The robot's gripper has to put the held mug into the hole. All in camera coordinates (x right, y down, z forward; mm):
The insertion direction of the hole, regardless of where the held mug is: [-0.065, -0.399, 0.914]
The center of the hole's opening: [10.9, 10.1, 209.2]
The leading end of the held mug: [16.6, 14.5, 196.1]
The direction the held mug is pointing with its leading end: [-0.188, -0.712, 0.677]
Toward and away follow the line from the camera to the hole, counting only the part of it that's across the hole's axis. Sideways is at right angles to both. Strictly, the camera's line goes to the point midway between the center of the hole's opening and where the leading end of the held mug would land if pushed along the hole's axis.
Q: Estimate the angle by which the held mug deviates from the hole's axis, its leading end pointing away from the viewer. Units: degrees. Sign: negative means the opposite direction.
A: -24

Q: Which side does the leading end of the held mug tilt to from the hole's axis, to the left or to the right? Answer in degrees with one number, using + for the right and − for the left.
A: -1

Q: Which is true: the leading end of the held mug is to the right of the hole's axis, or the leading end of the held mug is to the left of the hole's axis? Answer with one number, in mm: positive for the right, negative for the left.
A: +5
